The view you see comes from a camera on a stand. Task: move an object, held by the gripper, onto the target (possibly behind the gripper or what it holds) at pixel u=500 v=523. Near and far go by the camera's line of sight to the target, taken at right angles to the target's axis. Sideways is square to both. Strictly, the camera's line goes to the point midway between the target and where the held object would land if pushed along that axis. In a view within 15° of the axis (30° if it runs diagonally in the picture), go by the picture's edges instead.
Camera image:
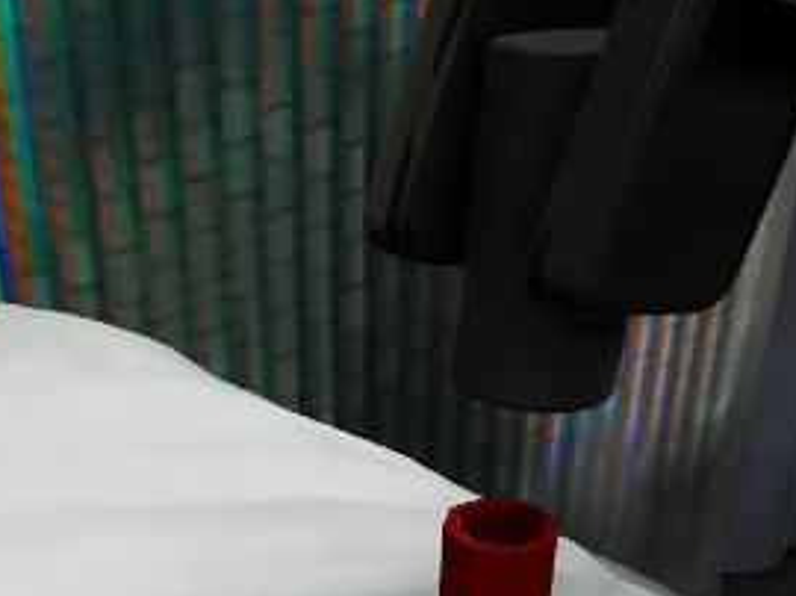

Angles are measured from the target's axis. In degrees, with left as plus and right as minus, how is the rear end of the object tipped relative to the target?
-3°

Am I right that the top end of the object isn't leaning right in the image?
No

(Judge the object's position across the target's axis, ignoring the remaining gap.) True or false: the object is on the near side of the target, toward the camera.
False

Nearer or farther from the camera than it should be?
farther

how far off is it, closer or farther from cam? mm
farther, 5 mm

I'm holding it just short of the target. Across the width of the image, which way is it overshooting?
To the right.

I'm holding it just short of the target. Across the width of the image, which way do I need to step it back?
To the left.

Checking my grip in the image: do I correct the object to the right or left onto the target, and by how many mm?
Left, 2 mm
